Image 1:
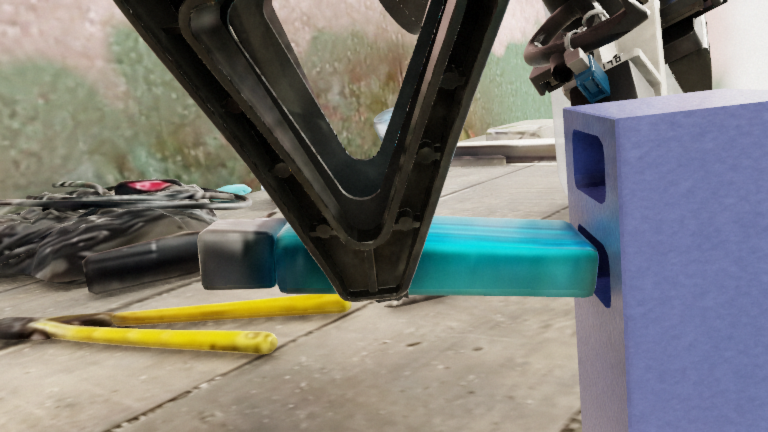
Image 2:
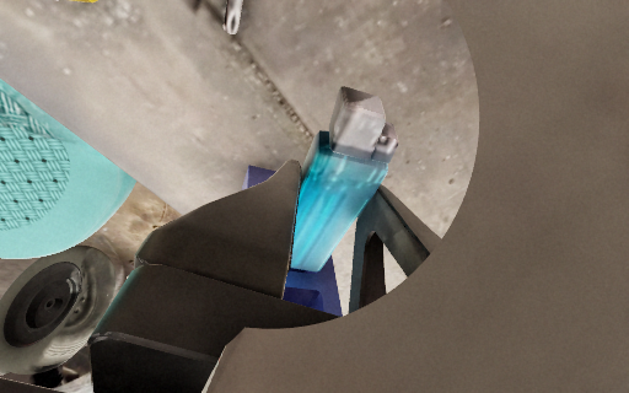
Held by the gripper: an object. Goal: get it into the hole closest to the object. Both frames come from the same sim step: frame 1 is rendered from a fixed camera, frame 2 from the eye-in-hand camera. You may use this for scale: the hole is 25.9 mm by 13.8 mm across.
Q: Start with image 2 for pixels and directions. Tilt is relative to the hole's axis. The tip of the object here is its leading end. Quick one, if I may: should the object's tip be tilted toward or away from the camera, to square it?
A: Toward
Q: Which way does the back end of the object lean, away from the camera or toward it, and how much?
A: Toward the camera, 8.6 degrees.
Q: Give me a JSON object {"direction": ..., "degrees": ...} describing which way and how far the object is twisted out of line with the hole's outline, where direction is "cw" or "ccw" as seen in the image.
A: {"direction": "cw", "degrees": 2.1}
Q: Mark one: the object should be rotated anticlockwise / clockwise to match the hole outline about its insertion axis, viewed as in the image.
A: anticlockwise
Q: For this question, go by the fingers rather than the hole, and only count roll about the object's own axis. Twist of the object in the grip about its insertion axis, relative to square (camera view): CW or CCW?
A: CCW
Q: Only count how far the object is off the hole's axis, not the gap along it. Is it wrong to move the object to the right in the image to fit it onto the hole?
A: Yes
